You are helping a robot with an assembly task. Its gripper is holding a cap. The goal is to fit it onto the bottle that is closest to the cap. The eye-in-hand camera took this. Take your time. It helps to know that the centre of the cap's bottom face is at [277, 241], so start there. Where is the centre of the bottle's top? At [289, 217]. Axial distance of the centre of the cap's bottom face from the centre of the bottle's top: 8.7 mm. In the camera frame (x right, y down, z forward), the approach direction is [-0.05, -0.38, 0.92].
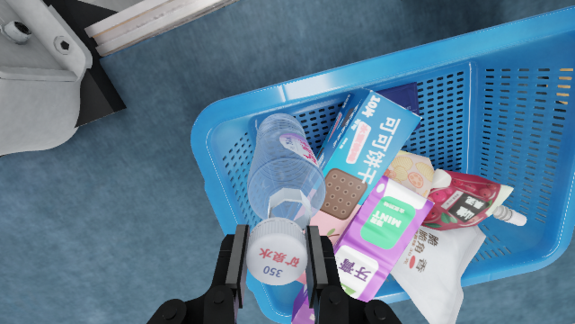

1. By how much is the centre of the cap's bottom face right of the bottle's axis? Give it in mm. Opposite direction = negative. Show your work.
Leading end at [277, 241], bottle at [289, 217]
Gap along the axis ≈ 8.7 mm
Pushed straight on, it lands at [277, 232]
Its miss has a component of 13.6 px left
Scale that way ≈ 1.65 px/mm
Offset = 13.6 / 1.65 = 8.2 mm
Answer: -8.2
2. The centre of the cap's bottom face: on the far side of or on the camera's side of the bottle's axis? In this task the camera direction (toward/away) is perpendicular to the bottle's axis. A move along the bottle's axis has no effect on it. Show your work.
Leading end at [277, 241], bottle at [289, 217]
Gap along the axis ≈ 8.7 mm
Pushed straight on, it lands at [277, 232]
Its miss has a component of 13.5 px away from the camera
Scale that way ≈ 1.37 px/mm
Offset = 13.5 / 1.37 = 9.9 mm
Answer: far side
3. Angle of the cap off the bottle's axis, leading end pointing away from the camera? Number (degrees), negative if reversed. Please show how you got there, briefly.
Leading end at [277, 241]
10 mm back along its center line: [277, 253]
If it were straight, that would be at [277, 254]
The difference has a component of 1.1 px towards the camera
At about 1.44 px/mm, that's 1.1 / 1.44 = 0.8 mm
Its tail end leans asin(0.8 / 10) = 5° that way, so its leading end points away from the camera
Answer: 5
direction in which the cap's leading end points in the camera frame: [-0.03, -0.31, 0.95]
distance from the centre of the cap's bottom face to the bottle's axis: 12.9 mm
